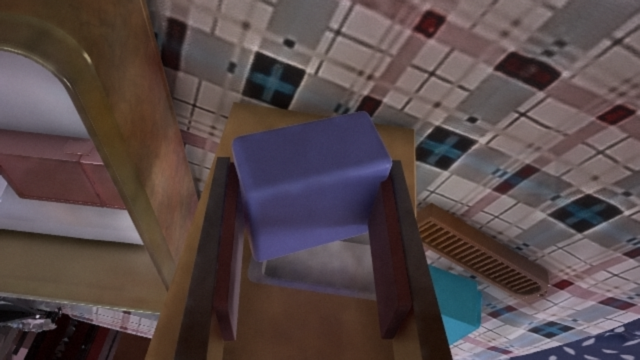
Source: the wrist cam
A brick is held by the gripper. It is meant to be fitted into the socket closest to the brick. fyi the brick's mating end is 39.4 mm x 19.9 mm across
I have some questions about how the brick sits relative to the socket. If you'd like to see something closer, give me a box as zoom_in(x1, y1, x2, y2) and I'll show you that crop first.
zoom_in(110, 40, 430, 360)
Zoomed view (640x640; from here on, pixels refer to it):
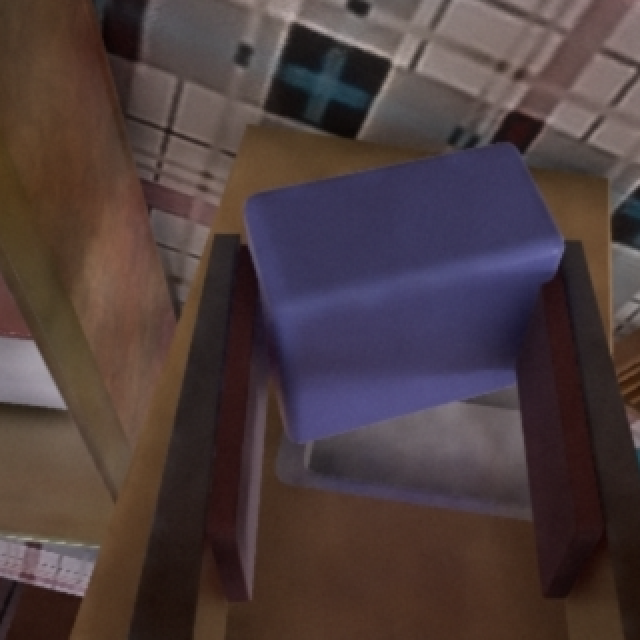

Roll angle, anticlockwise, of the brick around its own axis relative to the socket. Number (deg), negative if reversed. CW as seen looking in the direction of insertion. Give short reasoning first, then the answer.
Across its leading end, its midline runs from (276,396) to (500,338)
Matched to the socket, that would run from (275,349) to (507,383)
So it's rolled about 26° anticlockwise
Answer: +26

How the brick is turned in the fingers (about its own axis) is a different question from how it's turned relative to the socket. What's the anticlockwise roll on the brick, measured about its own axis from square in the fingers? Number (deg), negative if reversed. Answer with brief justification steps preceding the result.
Across its leading end, its midline runs from (276,396) to (500,338)
Square in the fingers, that would run from (273,365) to (507,367)
So it's rolled about 17° anticlockwise
Answer: +17

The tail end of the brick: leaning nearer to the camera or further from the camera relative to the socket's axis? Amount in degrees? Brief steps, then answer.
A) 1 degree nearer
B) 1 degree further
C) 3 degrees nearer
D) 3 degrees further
Leading end at (391,366)
30 mm back along its center line: (402,261)
If it were straight, that would be at (405,251)
The difference has a component of 9.6 px nearer to the camera
At about 5.6 px/mm, that's 9.6 / 5.6 = 1.7 mm
Its tail end leans asin(1.7 / 30) = 3° that way, so its leading end points further from the camera
Answer: C

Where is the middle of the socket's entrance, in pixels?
(436,427)

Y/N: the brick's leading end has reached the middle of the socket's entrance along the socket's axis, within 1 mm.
No

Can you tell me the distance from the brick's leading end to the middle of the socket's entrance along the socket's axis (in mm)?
18.1

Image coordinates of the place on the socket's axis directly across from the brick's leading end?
(447,374)

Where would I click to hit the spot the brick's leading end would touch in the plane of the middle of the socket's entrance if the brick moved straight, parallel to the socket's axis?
(385,419)
